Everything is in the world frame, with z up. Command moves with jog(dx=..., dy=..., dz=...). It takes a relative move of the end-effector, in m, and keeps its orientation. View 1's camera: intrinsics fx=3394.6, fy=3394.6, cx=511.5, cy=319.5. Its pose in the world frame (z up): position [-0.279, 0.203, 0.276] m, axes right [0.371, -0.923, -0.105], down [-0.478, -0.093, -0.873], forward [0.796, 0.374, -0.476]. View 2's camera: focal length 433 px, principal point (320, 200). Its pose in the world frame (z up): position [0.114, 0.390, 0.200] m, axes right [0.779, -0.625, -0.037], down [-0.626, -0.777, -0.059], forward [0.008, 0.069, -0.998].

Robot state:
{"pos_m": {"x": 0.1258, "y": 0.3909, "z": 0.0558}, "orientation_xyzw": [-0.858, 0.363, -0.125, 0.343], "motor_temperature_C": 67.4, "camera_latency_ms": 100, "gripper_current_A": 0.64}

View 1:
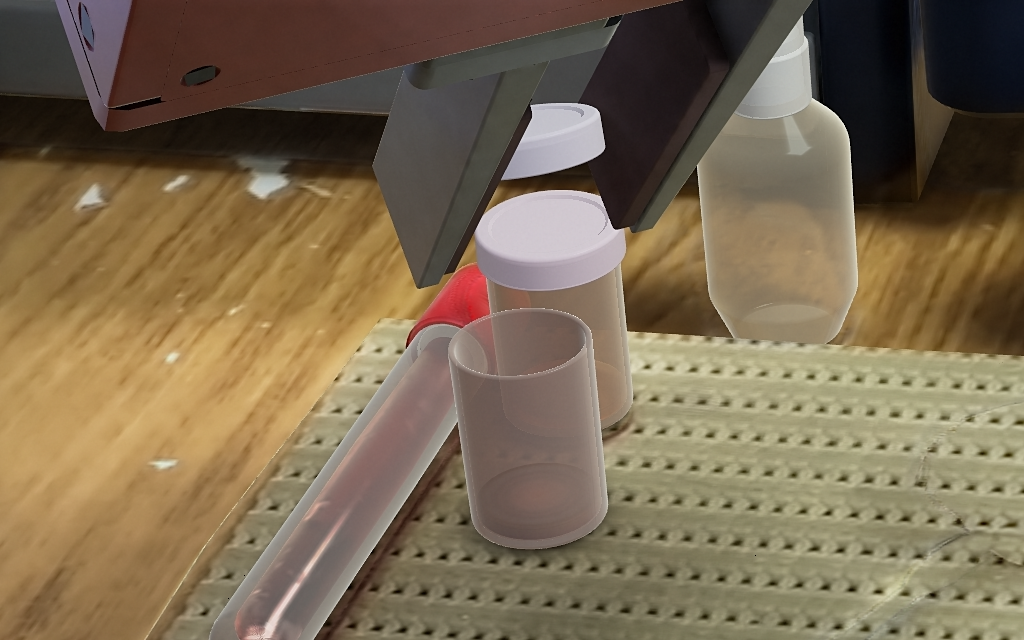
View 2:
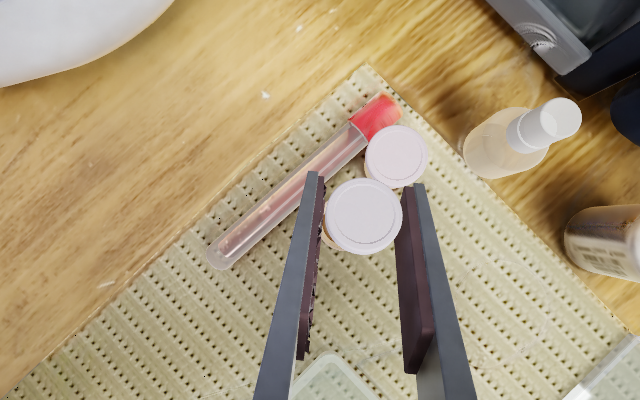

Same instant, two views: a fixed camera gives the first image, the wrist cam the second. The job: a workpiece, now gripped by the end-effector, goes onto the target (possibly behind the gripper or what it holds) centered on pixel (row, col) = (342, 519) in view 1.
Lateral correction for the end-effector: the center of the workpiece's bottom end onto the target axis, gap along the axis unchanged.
jog(dx=-0.0048, dy=0.0020, dz=0.0000)
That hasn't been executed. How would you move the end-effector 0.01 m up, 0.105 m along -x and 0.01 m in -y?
jog(dx=-0.1050, dy=-0.0100, dz=0.0100)
